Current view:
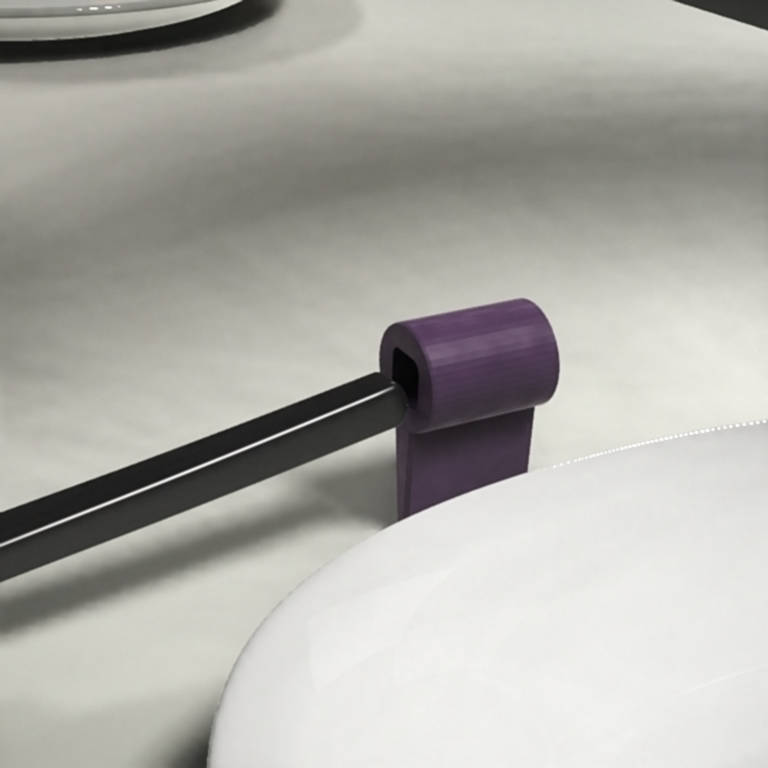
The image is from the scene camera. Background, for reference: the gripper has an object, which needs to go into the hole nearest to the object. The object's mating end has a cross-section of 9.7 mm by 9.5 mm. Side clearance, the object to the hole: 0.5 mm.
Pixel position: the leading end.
(398, 394)
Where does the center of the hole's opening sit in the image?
(405, 378)
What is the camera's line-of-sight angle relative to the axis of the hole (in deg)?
64
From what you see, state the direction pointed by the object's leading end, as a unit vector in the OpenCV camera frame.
[0.85, -0.33, 0.41]
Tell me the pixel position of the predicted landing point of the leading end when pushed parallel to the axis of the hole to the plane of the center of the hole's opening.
(408, 392)
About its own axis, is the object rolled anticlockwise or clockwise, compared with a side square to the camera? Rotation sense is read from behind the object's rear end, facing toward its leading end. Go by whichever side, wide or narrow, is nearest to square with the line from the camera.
clockwise
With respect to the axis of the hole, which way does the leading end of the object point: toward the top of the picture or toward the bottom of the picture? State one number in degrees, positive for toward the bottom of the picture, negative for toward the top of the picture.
-8
